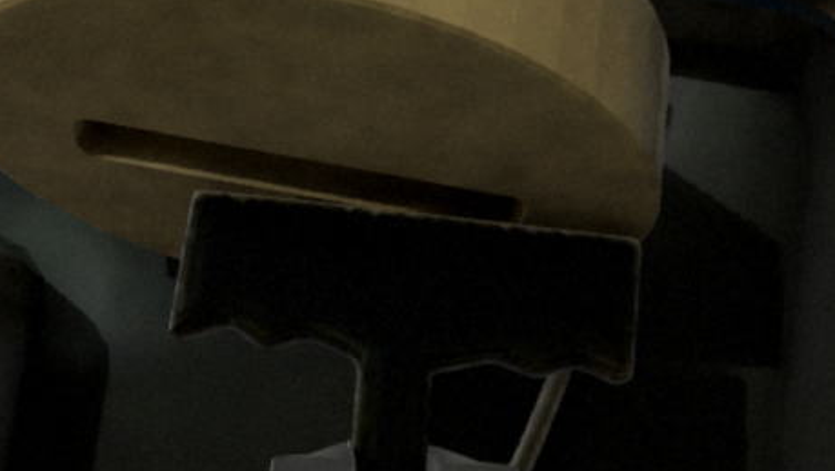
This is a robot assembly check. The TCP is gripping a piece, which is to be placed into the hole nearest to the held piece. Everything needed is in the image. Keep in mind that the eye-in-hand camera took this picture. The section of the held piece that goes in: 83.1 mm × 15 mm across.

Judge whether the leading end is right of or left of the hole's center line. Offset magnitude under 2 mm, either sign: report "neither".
Right
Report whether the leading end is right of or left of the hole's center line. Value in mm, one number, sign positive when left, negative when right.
-22.8
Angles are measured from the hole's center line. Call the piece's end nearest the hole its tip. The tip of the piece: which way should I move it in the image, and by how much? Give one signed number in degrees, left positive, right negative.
-4°
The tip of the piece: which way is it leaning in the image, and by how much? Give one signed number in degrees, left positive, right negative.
4°
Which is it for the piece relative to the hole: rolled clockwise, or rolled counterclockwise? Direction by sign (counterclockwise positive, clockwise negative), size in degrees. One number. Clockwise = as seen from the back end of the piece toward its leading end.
+1
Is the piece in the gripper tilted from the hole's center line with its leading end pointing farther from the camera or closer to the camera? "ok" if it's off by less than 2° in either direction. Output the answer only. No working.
Closer
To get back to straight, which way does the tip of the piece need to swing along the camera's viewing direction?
Away from the camera
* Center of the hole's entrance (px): (300, 177)
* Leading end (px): (418, 217)
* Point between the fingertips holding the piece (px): (385, 451)
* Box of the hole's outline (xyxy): [68, 115, 533, 234]
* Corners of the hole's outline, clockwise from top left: (68, 115), (533, 200), (515, 234), (79, 154)
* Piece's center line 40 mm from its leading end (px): (396, 435)
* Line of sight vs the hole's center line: 67°
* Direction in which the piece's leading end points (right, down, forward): [0.09, -0.95, 0.30]
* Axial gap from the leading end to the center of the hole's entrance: 3.8 mm
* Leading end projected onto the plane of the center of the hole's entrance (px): (421, 198)
